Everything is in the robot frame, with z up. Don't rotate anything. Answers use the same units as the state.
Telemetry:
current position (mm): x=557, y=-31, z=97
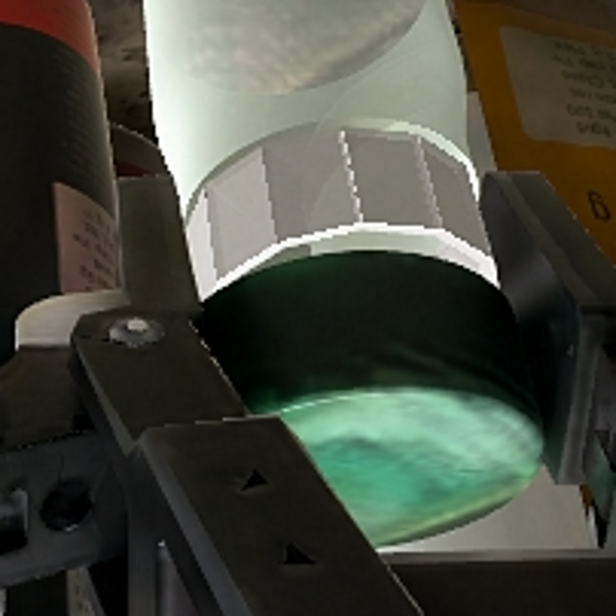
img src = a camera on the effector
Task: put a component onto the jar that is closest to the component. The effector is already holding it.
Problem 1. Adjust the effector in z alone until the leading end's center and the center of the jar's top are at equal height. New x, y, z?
x=557, y=-31, z=94
